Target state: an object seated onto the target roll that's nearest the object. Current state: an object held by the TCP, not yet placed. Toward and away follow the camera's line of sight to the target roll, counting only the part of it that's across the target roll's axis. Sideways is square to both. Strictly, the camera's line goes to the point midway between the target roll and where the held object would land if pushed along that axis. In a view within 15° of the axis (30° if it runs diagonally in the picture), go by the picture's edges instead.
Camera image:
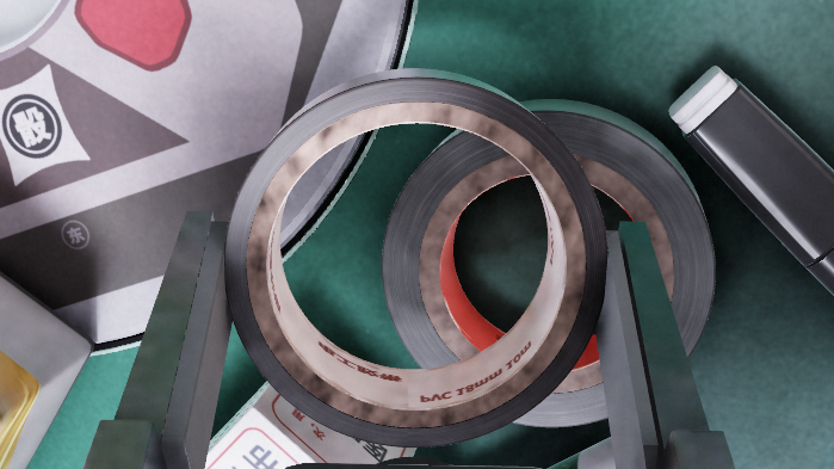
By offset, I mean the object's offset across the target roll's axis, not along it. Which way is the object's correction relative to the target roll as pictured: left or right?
Right
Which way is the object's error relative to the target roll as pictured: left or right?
Left
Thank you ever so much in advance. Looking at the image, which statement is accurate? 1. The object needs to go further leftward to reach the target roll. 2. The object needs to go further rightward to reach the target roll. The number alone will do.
2
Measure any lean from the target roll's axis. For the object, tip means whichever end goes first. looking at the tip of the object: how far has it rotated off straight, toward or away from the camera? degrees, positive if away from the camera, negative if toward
+6.5°
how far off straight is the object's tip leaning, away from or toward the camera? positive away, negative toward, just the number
+6.5°
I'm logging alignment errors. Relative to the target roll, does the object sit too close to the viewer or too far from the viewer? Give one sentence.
It sits too close to the viewer.
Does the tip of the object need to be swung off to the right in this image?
Yes.
